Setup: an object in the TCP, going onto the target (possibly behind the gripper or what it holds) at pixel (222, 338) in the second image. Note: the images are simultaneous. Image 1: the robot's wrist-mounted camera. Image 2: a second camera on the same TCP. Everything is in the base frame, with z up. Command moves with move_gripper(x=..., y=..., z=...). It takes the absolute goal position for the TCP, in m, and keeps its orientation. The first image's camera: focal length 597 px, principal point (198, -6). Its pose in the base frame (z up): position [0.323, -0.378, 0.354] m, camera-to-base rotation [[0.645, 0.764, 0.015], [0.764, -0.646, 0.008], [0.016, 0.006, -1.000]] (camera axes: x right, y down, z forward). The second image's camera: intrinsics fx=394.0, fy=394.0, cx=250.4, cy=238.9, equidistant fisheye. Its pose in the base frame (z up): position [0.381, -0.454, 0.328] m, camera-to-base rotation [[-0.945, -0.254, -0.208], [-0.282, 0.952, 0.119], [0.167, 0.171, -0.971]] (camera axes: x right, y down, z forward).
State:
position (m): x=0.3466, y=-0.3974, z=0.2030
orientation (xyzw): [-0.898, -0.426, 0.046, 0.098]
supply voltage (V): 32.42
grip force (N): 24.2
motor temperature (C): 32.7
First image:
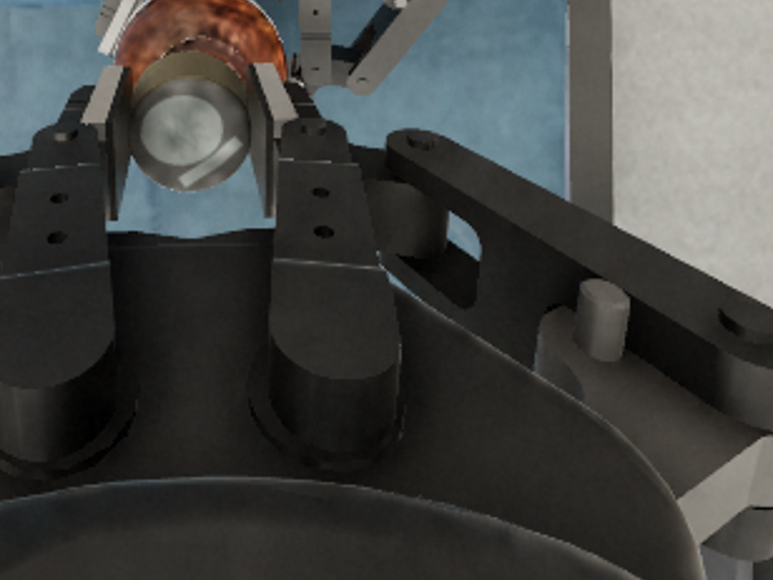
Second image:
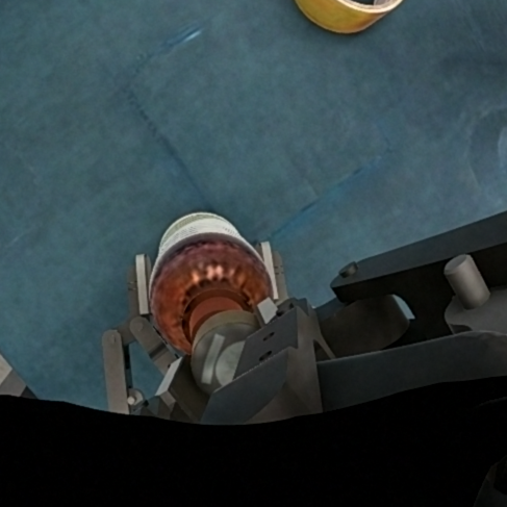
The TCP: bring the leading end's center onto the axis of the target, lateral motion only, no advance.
move_gripper(x=0.3493, y=-0.3946, z=0.2030)
